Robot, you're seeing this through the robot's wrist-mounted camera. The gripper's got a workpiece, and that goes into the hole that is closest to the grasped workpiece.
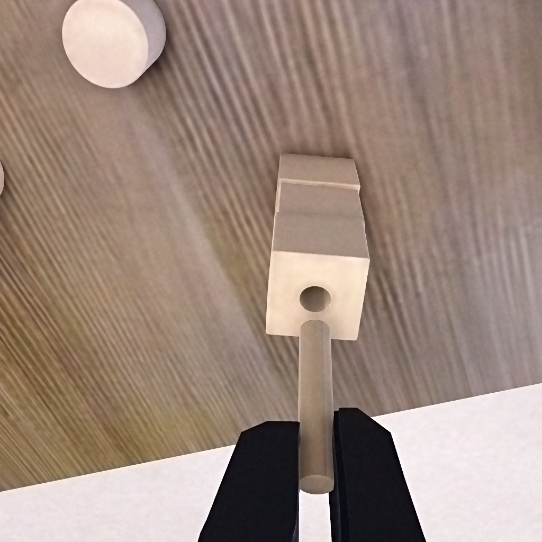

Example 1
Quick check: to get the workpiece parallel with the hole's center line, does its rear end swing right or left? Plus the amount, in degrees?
right, 1°
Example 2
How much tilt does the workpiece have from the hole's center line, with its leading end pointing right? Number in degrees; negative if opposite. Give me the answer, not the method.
1
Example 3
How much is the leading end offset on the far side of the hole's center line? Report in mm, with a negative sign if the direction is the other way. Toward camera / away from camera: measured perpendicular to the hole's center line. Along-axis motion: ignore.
-0.3
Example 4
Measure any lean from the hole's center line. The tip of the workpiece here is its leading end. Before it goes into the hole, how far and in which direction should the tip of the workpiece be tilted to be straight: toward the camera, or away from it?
10° away from the camera
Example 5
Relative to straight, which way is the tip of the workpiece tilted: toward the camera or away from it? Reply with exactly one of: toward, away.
toward
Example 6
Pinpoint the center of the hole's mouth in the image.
(315, 299)
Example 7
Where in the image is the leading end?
(314, 329)
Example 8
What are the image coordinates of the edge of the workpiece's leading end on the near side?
(314, 318)
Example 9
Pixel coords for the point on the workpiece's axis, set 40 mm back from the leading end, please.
(316, 458)
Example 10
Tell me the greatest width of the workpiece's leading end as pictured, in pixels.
31 px
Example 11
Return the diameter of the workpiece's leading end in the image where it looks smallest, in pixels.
21 px
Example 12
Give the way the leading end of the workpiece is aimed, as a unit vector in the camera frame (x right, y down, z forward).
[0.05, -0.66, 0.75]
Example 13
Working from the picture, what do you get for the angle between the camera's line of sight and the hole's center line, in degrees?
34°
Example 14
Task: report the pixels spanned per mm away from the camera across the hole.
2.7
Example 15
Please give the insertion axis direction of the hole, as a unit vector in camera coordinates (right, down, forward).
[0.04, -0.52, 0.85]
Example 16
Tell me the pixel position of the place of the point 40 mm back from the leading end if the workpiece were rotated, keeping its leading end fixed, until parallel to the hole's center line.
(318, 439)
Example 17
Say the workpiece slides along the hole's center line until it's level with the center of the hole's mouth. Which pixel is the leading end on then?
(313, 298)
